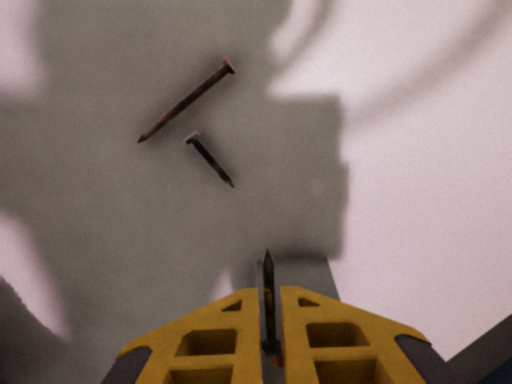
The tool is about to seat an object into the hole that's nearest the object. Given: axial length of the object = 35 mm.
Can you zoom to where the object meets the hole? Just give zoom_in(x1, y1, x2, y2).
zoom_in(200, 214, 370, 384)
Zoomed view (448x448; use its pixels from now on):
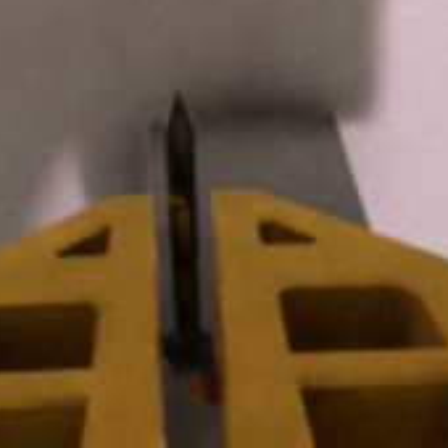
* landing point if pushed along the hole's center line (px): (191, 393)
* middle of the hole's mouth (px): (214, 378)
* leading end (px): (188, 356)
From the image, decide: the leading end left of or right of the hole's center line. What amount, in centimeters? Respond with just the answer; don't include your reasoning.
left, 0.27 cm
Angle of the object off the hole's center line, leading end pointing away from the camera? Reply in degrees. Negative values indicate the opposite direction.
+2
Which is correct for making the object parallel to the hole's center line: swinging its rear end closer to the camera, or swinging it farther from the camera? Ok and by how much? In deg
farther, 2 degrees
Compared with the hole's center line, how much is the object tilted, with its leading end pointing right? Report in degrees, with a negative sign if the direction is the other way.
-1
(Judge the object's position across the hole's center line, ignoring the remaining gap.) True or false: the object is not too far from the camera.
True
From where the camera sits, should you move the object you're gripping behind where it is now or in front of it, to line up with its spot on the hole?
Behind
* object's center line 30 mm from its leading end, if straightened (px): (172, 127)
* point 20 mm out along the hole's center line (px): (206, 239)
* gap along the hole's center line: 0.56 cm
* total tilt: 2 degrees
